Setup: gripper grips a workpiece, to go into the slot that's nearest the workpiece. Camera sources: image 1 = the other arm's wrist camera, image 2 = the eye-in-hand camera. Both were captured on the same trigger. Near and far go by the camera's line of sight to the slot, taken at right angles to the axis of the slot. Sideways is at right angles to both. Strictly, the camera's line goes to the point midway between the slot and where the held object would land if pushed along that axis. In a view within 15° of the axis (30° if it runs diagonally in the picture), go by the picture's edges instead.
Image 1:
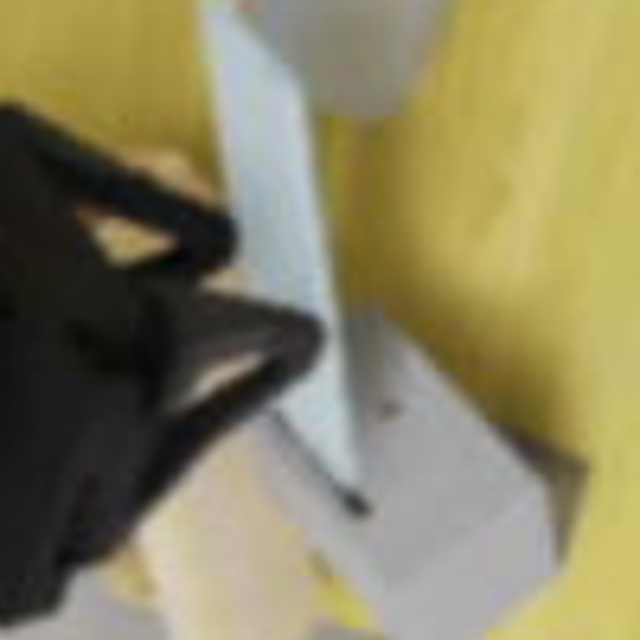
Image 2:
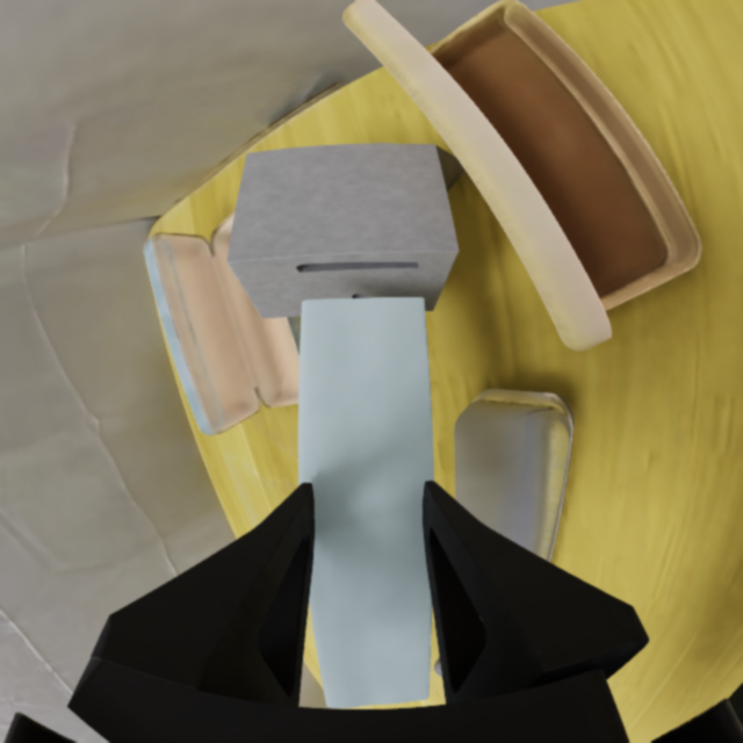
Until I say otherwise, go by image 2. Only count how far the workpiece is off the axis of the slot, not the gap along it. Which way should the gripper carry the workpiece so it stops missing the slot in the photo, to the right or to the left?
It should carry it to the left.

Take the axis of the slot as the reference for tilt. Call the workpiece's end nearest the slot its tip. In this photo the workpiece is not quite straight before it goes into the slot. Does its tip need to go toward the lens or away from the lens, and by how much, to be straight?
Away from the lens, 5°

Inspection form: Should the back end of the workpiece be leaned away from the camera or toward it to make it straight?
The back end should be leaned 5° toward the camera.

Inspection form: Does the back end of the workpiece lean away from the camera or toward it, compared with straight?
The back end leans 5° away from the camera.
